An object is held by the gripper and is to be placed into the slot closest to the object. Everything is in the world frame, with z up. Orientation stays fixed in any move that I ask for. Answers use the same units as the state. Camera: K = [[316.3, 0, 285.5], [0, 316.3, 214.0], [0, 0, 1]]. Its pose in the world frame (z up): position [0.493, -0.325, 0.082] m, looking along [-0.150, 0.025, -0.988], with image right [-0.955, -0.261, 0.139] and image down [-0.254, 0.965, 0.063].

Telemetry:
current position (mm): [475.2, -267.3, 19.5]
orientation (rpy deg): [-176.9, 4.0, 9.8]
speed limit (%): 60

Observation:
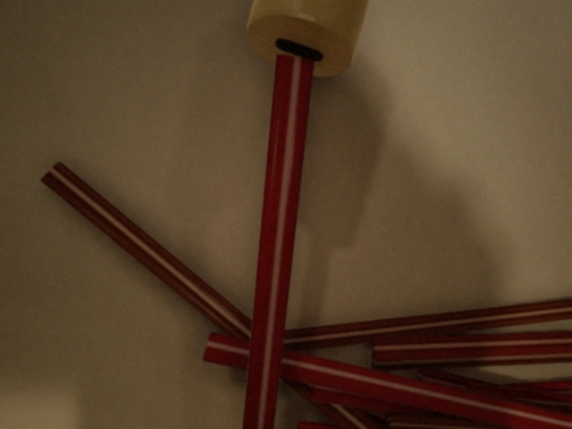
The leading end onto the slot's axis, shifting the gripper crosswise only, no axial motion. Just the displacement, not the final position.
[-0.5, 0.0, -3.6]
